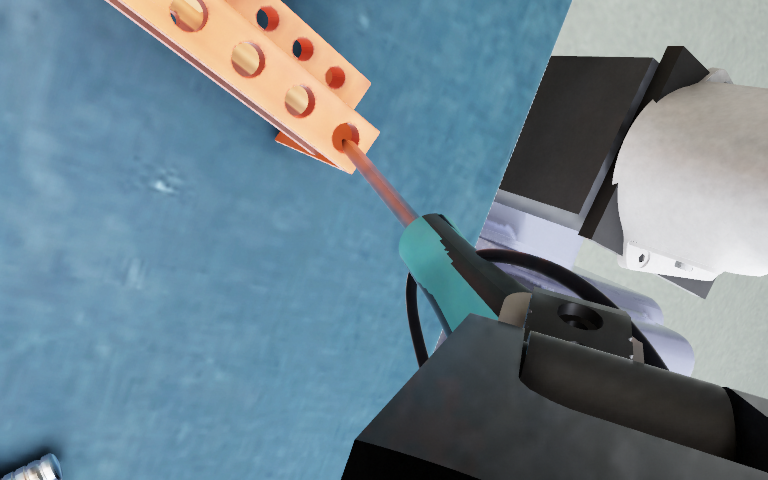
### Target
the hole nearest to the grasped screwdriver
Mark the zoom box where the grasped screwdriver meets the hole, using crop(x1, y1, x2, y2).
crop(290, 90, 390, 190)
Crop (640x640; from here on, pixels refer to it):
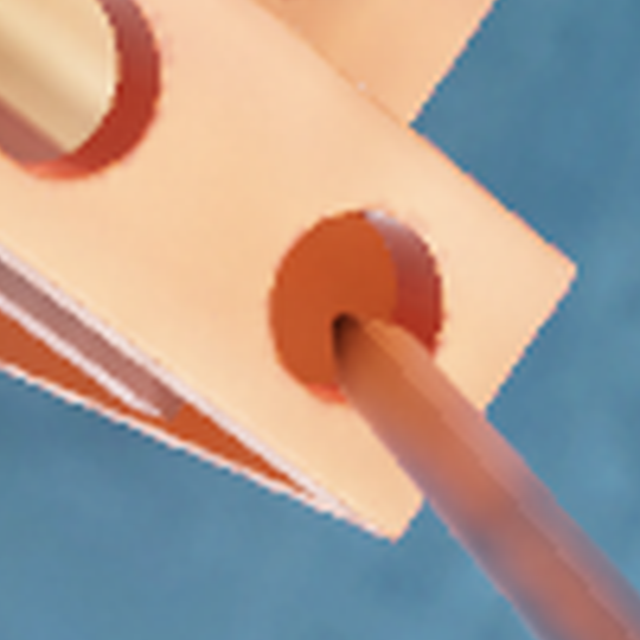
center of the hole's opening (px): [359, 308]
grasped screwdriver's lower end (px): [344, 326]
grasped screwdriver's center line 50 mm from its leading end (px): [580, 607]
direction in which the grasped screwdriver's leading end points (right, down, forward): [-0.31, -0.45, 0.84]
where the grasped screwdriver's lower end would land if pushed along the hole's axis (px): [339, 324]
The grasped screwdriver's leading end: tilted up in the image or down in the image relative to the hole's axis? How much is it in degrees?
up, 12 degrees
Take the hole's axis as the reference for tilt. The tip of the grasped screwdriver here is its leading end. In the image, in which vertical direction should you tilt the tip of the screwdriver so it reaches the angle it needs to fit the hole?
Down
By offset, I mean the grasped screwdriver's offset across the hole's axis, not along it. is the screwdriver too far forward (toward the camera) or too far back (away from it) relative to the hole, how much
too far forward, 1.0 mm
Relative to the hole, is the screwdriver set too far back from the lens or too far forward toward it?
Too far forward toward the lens, 1.0 mm.
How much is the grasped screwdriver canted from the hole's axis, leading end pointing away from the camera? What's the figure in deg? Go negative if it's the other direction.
6
